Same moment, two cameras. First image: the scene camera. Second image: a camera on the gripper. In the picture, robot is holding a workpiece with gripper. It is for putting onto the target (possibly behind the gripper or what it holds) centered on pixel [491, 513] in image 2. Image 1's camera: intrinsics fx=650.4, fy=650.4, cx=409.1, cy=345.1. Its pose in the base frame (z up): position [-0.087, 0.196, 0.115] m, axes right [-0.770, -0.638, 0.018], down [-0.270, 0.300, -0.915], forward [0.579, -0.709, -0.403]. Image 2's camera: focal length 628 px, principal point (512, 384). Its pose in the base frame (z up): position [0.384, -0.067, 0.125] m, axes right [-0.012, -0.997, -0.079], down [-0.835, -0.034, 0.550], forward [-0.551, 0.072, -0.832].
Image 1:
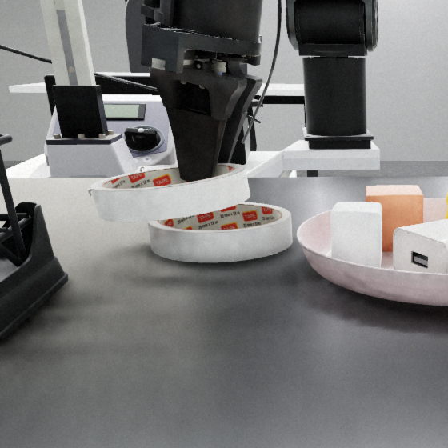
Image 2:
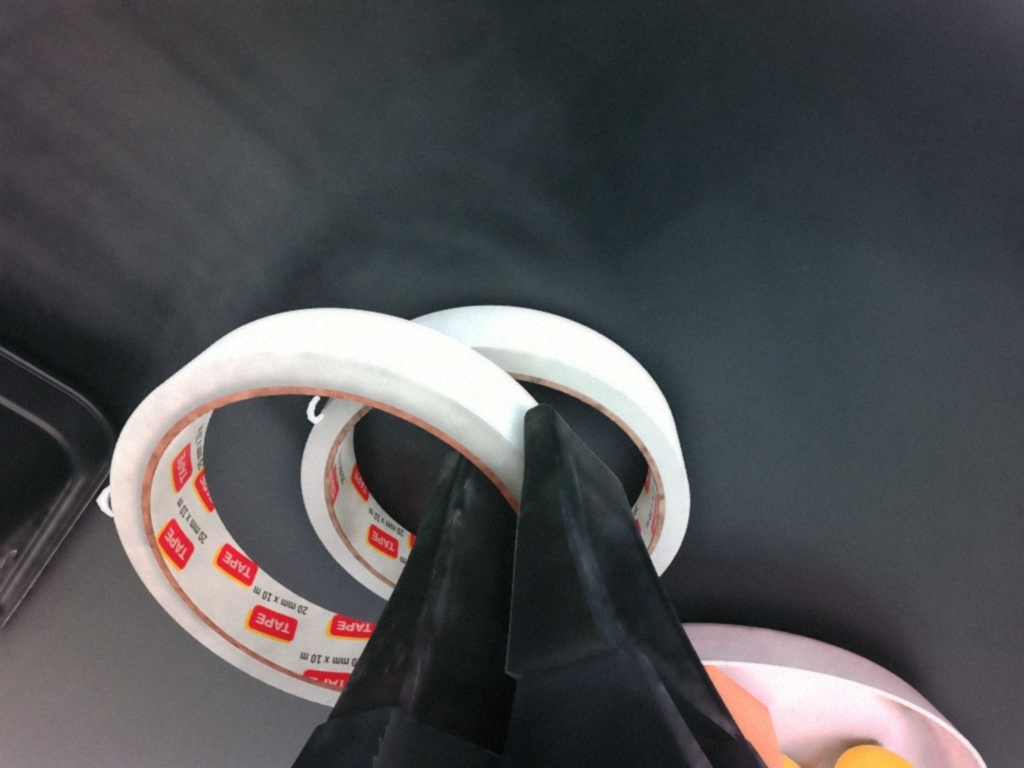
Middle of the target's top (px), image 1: (220, 215)
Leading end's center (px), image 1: (176, 204)
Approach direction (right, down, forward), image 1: [-0.02, 0.91, 0.40]
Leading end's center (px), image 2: (371, 505)
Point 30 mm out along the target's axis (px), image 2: (475, 625)
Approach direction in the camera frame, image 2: [0.08, -0.55, 0.83]
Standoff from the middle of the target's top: 9.3 mm
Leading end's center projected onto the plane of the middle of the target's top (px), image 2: (382, 476)
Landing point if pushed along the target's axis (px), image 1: (178, 219)
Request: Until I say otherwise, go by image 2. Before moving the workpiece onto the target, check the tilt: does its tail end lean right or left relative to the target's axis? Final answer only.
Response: Left
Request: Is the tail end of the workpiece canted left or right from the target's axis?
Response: Left
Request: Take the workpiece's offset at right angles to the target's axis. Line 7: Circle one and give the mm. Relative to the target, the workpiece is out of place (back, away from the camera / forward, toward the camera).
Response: Forward, toward the camera, 3.5 mm
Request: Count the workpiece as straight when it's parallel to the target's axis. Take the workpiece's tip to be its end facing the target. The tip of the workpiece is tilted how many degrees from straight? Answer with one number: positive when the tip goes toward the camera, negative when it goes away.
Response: -3°
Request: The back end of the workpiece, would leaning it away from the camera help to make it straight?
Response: Yes
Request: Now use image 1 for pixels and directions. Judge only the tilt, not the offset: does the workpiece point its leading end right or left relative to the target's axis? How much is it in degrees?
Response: Right, 6 deg
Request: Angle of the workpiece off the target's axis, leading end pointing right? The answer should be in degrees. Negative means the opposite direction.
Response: 6
